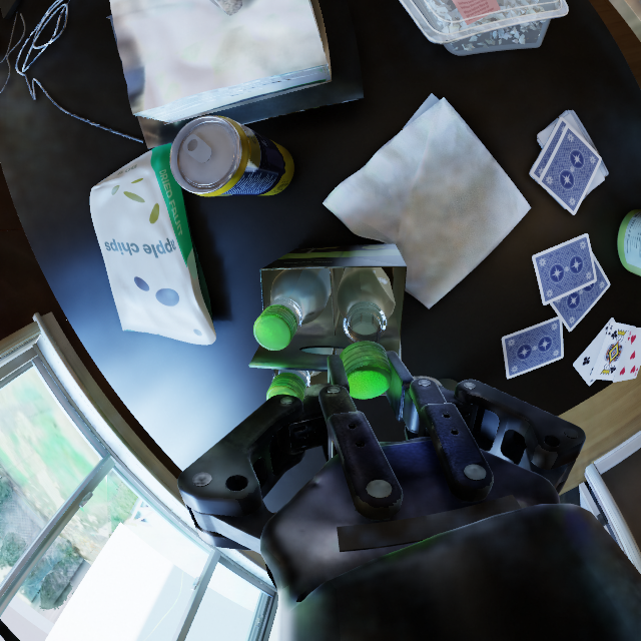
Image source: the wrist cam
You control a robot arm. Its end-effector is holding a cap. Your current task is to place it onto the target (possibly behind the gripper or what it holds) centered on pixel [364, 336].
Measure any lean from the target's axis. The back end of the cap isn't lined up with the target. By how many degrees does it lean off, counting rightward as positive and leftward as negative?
+12°
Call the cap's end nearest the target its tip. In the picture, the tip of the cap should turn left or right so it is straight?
right
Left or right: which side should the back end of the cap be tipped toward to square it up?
Left
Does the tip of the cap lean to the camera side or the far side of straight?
It leans to the camera side, by 15°.
